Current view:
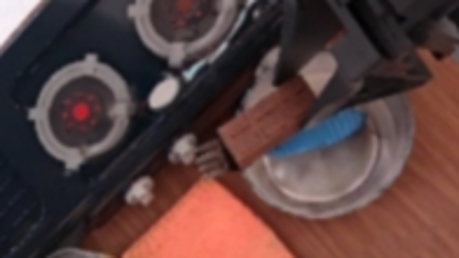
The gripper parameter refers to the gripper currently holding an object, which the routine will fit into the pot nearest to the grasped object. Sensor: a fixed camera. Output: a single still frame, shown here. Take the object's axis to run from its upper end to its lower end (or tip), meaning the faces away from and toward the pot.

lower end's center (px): (270, 122)
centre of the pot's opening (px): (319, 132)
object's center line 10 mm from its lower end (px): (269, 117)
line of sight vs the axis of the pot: 15°
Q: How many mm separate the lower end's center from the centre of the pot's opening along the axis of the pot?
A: Can't tell exactly from nearly end-on: roughly 0 to 38 mm. A look from the side would help.
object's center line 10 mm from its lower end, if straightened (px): (269, 118)
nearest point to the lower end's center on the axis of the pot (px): (319, 127)
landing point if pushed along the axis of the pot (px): (271, 127)
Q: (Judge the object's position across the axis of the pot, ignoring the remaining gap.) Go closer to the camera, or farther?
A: Closer.
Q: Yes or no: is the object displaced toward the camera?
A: No
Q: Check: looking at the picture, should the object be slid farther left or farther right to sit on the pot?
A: Farther right
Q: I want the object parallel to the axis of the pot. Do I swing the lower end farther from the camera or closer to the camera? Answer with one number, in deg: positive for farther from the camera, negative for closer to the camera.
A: 1
